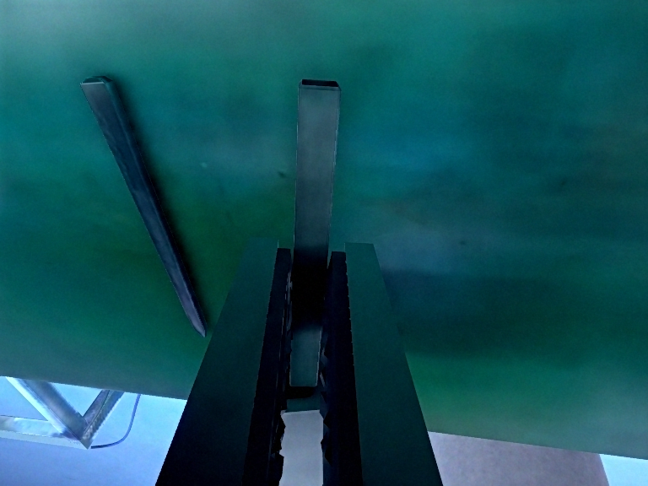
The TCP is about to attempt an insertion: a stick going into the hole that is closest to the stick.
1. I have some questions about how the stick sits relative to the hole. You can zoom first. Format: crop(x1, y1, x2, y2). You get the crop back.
crop(200, 280, 370, 450)
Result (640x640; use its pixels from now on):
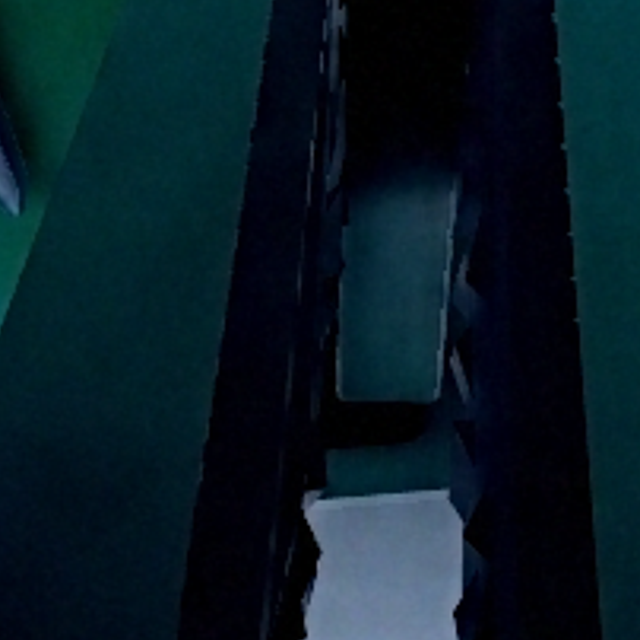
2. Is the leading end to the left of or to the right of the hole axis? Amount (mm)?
Right, 2 mm
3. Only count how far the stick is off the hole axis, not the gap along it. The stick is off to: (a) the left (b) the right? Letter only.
b
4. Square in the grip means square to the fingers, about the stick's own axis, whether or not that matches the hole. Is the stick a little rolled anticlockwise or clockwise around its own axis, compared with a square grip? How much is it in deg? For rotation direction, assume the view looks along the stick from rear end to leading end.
Anticlockwise, 1.9 degrees
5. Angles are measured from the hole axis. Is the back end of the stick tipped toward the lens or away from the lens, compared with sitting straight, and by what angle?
Away from the lens, 3.3°
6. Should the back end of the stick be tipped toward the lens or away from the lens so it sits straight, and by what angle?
Toward the lens, 3.3°
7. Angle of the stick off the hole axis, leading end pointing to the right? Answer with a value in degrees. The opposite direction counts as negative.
-11.5
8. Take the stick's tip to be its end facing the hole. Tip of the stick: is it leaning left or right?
Left.
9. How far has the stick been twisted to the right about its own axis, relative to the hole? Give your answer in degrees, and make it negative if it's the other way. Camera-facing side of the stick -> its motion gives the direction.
1.5
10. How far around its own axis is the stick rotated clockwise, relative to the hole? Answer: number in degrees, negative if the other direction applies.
-1.5
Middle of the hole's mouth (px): [355, 379]
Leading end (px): [388, 361]
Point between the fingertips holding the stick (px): [410, 10]
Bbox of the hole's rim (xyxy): [294, 324, 411, 438]
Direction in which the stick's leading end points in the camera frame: [-0.06, 0.86, 0.50]
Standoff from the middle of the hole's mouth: 1 mm
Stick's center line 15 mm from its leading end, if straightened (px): [339, 156]
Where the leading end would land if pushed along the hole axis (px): [391, 374]
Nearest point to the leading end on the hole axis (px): [351, 366]
